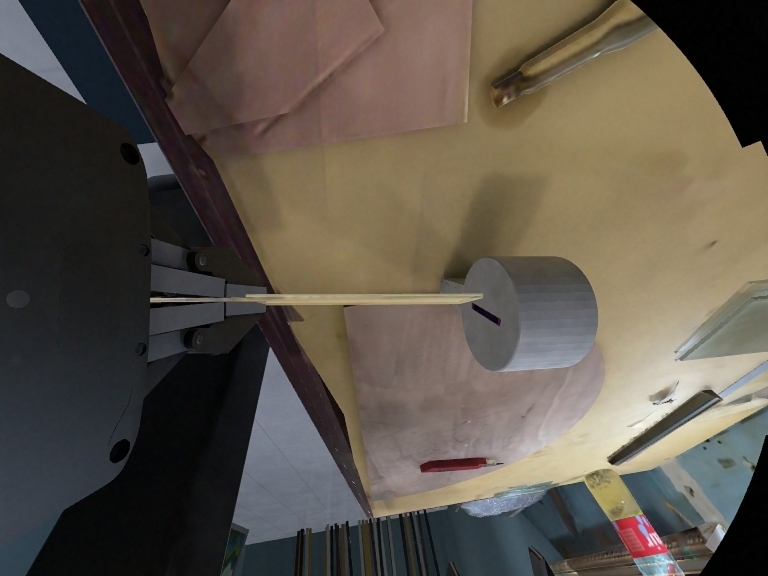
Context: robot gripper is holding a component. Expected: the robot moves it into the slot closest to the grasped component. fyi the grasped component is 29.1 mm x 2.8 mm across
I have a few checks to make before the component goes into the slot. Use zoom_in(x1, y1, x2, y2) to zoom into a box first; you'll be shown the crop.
zoom_in(300, 160, 560, 420)
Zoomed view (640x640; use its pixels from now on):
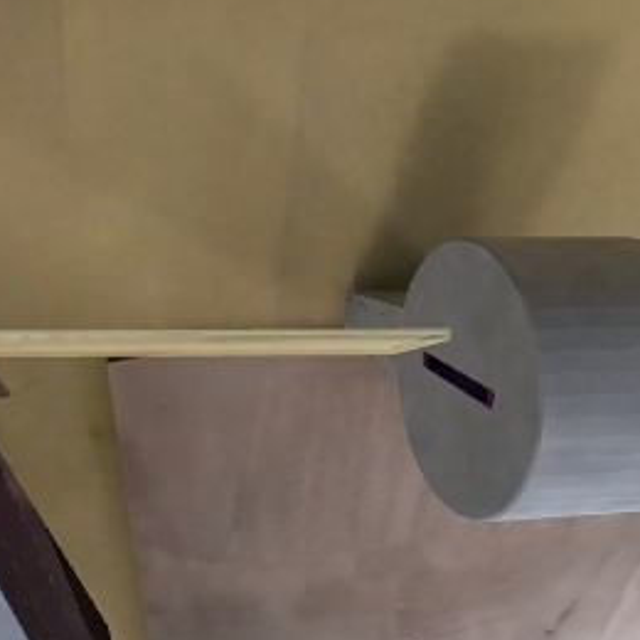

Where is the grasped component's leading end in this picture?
(424, 342)

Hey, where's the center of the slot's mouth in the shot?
(454, 377)

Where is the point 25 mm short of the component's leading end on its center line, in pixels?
(326, 342)

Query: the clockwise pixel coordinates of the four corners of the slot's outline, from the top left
(427, 353), (488, 389), (486, 405), (426, 367)

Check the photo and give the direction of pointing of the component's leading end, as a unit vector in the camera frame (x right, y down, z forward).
[0.99, 0.00, 0.17]

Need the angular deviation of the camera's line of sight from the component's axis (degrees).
63 deg

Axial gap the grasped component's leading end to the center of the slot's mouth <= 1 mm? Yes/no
No

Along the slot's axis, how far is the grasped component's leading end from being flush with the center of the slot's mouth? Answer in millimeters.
7.2 mm

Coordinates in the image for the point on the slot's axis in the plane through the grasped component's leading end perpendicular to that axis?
(427, 378)

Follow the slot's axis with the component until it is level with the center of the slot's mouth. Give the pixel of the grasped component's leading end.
(451, 341)

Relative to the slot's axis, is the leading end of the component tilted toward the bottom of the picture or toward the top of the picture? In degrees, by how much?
Down, 1 deg

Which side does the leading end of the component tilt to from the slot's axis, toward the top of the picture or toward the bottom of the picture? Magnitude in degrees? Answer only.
Down, 1 deg

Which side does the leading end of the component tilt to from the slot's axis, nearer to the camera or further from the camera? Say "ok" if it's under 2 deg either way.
ok

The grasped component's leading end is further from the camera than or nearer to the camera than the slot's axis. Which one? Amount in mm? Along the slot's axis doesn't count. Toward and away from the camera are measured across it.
Further, 0.3 mm

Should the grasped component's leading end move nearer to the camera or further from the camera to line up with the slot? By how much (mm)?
Nearer, 0.3 mm

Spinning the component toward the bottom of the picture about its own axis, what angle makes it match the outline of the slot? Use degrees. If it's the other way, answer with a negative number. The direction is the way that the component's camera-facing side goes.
22
